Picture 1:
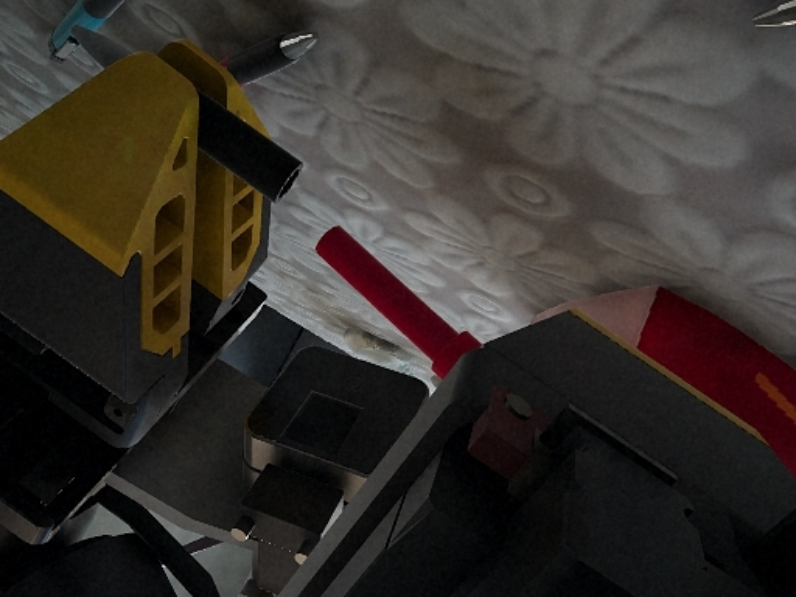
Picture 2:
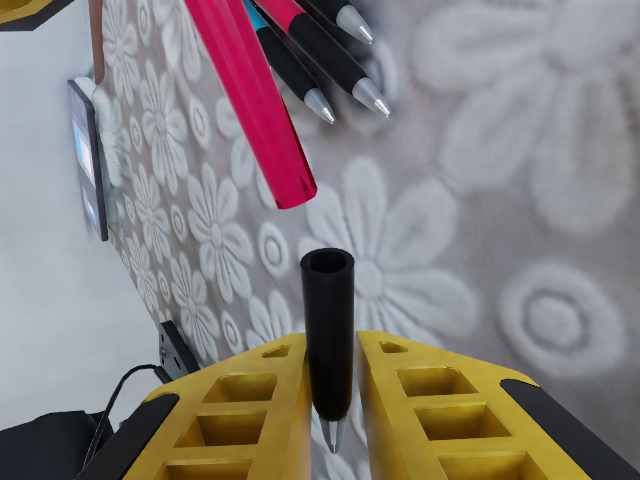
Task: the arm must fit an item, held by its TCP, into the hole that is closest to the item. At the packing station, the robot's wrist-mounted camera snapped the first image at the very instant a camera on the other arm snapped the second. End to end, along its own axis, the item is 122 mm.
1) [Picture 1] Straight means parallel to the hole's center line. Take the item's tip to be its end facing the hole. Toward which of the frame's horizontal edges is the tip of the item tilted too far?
Toward the top edge
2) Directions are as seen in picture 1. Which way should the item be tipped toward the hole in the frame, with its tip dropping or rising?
dropping
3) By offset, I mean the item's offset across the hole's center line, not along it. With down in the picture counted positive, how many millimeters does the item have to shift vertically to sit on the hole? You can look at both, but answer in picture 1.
-5 mm
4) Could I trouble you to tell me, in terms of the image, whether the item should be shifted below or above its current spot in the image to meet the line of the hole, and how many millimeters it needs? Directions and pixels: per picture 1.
Above, 5 mm
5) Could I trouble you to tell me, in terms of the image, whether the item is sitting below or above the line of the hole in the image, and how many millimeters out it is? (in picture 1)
Below, 5 mm
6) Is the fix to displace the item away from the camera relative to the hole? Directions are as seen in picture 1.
Yes
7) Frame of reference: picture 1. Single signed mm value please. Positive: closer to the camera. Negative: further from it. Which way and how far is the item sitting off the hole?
2
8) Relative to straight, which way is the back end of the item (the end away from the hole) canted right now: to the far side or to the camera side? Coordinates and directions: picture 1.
Camera side
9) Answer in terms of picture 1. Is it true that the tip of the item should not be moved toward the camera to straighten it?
No
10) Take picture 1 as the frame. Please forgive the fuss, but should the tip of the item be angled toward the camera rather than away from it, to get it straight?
Yes
